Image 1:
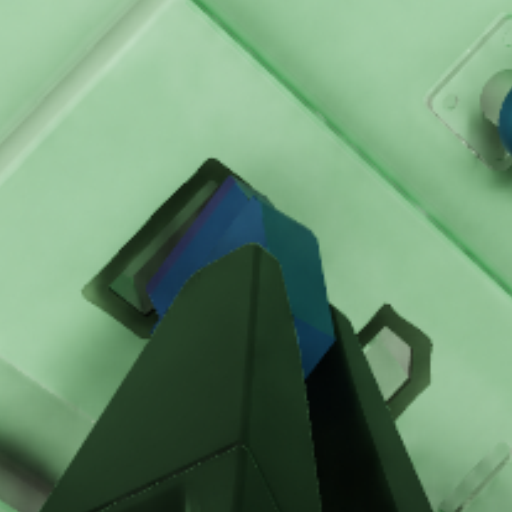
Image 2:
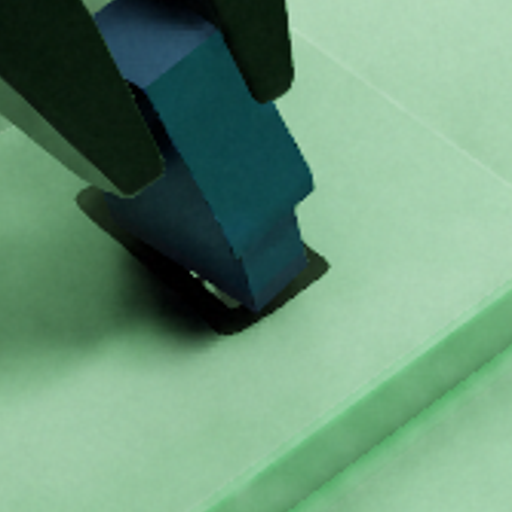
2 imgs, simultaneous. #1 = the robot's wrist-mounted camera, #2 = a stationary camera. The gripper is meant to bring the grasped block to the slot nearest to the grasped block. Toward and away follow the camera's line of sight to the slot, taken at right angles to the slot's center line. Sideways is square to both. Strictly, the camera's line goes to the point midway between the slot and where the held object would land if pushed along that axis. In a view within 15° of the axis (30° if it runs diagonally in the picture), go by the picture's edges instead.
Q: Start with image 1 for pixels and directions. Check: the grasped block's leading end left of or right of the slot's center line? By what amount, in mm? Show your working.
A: Leading end at (206, 241), slot at (178, 249)
Gap along the axis ≈ 1.8 mm
Pushed straight in, it lands at (202, 235)
Its miss has a component of 27.5 px right
Scale that way ≈ 7.79 px/mm
Offset = 27.5 / 7.79 = 3.5 mm
=> Right, 3.5 mm

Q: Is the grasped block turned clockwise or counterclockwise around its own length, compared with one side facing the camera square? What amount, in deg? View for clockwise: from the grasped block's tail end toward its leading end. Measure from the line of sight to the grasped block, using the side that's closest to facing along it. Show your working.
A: Across its leading end, its midline runs from (164, 298) to (248, 184)
Square to the camera, that would run from (144, 281) to (266, 202)
So it's rolled about 25° counterclockwise
=> Counterclockwise, 25°

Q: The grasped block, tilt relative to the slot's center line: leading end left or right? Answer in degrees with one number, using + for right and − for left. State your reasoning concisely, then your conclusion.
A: Leading end at (206, 241)
10 mm back along its center line: (231, 282)
If it were straight, that would be at (227, 279)
The difference has a component of 2.0 px right
At about 8.35 px/mm, that's 2.0 / 8.35 = 0.2 mm
Its tail end leans asin(0.2 / 10) = 1° that way, so its leading end points left
=> -1

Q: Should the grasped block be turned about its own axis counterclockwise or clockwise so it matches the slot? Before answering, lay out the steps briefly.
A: Across its leading end, its midline runs from (164, 298) to (248, 184)
Matched to the slot, that would run from (156, 293) to (255, 189)
So it's rolled about 8° counterclockwise
=> Clockwise

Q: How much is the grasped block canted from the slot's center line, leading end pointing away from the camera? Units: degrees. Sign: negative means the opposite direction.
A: -4

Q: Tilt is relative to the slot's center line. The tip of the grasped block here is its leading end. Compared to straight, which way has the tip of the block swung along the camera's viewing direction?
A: Toward the camera
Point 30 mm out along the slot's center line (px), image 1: (245, 380)
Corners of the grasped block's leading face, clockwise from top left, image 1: (229, 173), (267, 196), (183, 308), (144, 287)
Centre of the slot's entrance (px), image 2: (200, 231)
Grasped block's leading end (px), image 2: (209, 243)
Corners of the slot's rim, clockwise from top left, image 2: (106, 198), (171, 159), (299, 266), (231, 311)
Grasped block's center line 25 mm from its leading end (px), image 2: (144, 38)
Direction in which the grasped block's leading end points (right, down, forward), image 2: [0.08, 0.65, 0.76]
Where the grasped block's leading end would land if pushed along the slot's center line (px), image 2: (212, 257)

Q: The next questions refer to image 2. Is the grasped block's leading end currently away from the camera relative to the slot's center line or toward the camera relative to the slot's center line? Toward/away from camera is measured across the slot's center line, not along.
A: Toward
